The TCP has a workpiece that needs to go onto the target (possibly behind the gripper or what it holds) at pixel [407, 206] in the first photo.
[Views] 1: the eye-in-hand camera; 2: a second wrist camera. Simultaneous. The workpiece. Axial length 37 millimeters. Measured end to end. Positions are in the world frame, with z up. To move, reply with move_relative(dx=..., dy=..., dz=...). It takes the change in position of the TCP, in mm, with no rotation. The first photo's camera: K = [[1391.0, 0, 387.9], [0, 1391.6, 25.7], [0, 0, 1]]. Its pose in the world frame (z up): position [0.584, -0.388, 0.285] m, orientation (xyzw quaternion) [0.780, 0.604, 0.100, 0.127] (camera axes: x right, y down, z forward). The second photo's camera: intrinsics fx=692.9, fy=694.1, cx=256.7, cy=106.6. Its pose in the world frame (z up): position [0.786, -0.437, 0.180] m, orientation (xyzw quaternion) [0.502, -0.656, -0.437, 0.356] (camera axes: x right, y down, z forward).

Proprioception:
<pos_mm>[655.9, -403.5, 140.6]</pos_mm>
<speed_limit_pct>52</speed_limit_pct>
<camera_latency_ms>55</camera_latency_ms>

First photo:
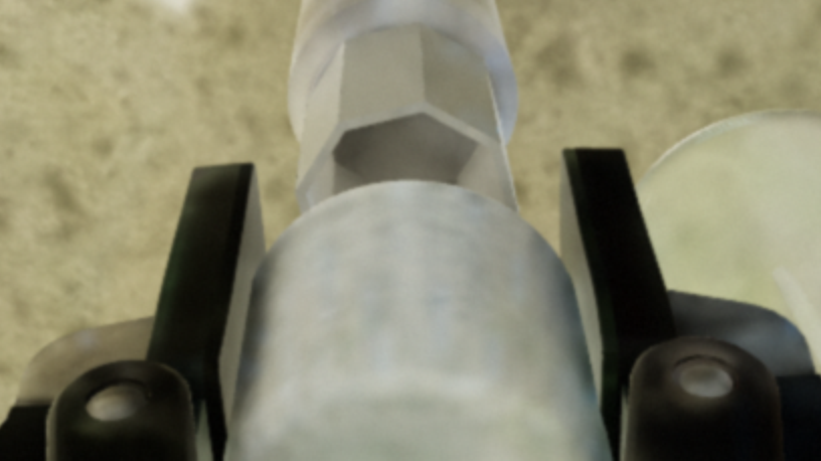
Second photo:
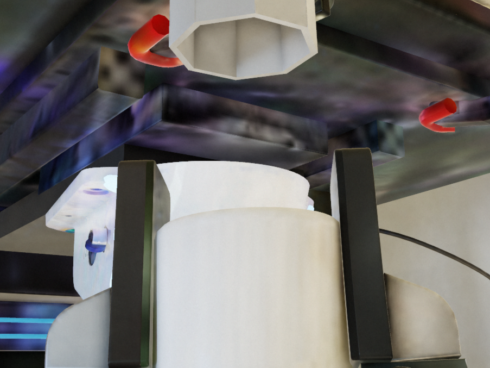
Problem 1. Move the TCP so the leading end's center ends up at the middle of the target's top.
move_relative(dx=3.8, dy=-0.9, dz=-35.0)

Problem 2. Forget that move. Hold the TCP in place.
move_relative(dx=0.0, dy=0.0, dz=0.0)
